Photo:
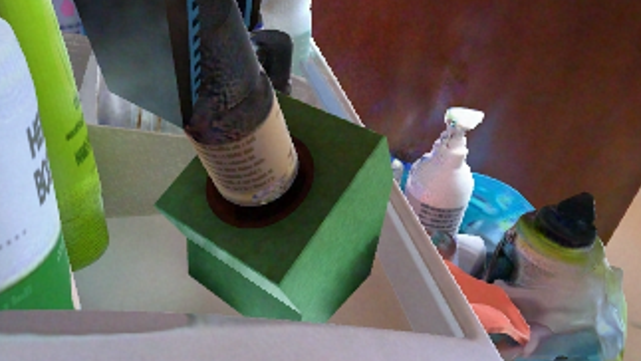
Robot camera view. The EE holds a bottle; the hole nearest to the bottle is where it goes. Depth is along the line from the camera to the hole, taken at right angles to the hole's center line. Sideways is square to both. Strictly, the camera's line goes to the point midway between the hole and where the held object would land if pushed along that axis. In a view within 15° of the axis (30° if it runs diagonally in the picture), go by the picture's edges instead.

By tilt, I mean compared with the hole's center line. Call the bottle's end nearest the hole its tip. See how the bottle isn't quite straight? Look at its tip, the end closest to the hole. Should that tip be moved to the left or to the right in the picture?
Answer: Right
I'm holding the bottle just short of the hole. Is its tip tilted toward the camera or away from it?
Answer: Away from the camera.
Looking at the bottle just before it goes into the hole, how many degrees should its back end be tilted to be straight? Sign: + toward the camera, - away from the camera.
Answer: -3°
